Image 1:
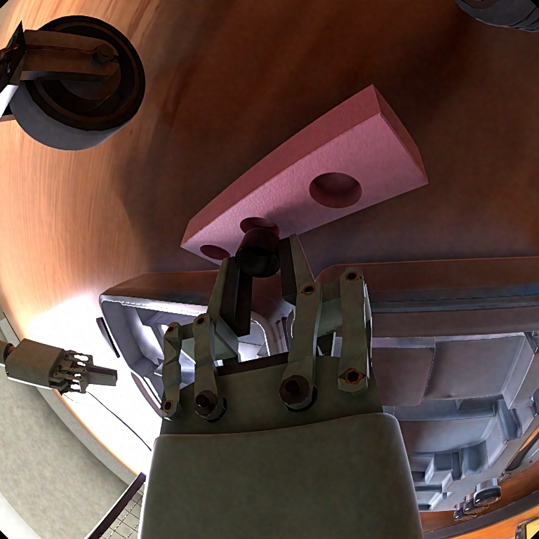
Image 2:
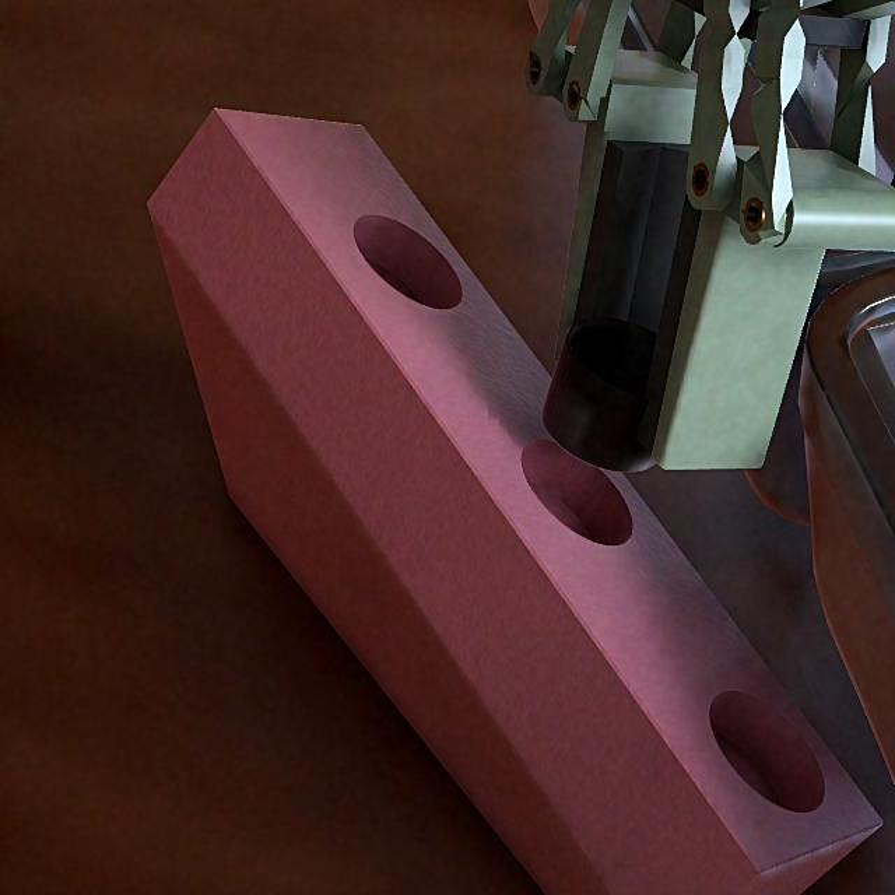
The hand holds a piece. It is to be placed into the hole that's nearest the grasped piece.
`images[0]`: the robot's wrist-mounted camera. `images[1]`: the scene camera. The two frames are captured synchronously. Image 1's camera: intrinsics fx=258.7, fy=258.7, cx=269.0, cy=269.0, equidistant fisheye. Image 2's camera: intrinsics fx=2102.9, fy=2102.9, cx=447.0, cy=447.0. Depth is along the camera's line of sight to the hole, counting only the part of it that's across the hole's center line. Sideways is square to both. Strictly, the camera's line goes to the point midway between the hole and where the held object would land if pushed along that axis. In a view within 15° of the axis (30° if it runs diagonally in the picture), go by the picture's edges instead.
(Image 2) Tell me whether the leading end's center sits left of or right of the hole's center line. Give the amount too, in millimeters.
Left, 4.3 mm

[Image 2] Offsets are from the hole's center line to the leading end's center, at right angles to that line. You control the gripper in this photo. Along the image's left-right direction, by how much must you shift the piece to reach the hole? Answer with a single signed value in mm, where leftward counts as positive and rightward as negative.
-4.3 mm

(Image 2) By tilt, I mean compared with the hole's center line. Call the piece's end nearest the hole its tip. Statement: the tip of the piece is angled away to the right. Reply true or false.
true

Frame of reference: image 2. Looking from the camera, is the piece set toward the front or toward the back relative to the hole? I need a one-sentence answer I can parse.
It is set toward the back.
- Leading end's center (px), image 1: (262, 241)
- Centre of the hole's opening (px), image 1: (259, 229)
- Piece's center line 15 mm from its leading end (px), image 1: (258, 257)
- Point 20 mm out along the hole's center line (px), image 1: (253, 254)
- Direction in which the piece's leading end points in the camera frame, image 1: [0.16, -0.75, 0.64]
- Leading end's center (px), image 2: (599, 437)
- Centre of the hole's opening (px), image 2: (577, 491)
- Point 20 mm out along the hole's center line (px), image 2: (638, 426)
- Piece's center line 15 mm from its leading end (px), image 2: (626, 376)
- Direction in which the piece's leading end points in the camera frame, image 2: [-0.32, 0.79, 0.53]
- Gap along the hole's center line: 10.8 mm
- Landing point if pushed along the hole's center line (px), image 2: (566, 472)
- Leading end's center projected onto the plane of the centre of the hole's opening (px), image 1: (265, 227)
